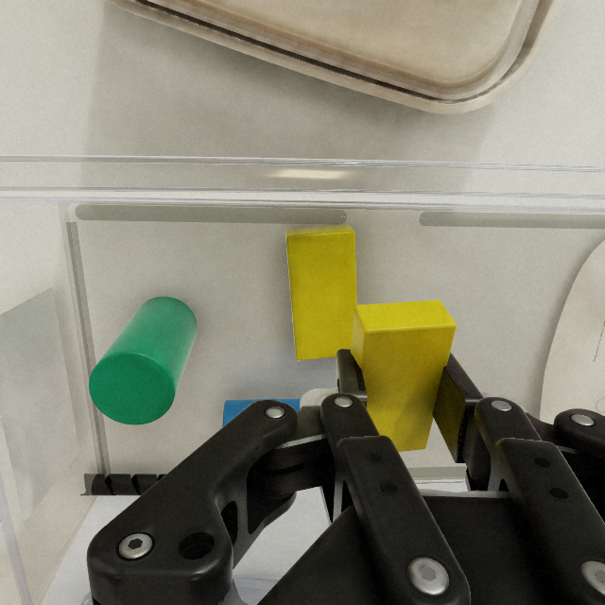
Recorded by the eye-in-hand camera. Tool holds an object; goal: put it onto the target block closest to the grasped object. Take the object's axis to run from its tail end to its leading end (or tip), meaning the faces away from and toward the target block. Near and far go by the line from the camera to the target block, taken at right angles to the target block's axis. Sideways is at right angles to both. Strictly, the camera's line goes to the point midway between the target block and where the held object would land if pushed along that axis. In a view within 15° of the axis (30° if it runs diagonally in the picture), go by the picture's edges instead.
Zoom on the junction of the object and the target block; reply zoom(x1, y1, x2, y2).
zoom(190, 150, 510, 470)
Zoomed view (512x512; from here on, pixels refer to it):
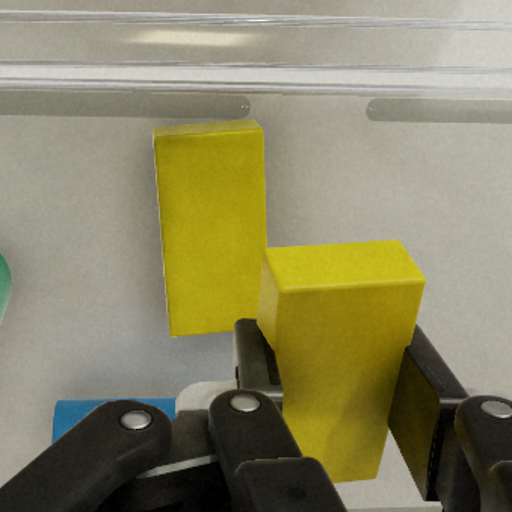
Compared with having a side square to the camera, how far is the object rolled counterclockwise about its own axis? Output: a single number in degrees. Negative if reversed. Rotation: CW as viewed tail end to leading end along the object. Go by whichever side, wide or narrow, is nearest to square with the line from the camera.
-24
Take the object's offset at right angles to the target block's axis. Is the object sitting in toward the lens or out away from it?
out
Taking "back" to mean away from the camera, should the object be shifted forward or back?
forward
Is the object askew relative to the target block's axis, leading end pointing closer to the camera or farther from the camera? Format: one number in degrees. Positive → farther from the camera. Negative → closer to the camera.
-14
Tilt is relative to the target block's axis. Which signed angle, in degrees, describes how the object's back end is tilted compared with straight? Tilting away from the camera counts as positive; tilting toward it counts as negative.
+14°
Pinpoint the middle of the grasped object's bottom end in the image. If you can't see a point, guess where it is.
(315, 349)
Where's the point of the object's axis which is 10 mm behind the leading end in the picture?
(328, 380)
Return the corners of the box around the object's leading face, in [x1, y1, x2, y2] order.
[243, 237, 400, 444]
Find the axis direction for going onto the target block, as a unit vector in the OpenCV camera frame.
[-0.07, -0.34, 0.94]
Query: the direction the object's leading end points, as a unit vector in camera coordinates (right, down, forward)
[-0.13, -0.55, 0.82]
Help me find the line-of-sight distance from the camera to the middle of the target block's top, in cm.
20.5 cm
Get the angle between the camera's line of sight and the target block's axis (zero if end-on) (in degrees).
21°
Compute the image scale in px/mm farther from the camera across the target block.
3.3
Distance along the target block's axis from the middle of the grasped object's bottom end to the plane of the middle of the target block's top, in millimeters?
44 mm
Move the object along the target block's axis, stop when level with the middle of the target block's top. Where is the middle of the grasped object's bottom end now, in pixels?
(276, 275)
